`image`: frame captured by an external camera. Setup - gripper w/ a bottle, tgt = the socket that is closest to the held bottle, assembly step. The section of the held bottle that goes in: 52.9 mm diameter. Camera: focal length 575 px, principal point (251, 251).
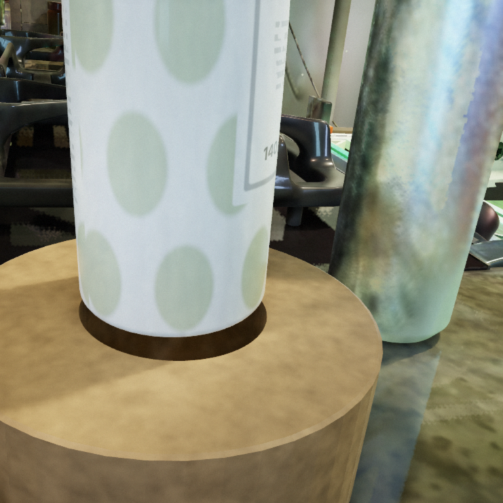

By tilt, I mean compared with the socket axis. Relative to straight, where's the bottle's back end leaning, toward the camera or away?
It's leaning toward the camera.

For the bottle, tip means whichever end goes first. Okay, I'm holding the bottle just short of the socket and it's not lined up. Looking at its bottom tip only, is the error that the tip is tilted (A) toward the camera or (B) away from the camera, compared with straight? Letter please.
B

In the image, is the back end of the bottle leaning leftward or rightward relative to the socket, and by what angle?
Leftward, 2°

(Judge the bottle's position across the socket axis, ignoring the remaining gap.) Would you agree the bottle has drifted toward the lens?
No

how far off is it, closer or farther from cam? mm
farther, 3 mm

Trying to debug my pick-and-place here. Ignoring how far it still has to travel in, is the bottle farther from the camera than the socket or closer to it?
Farther
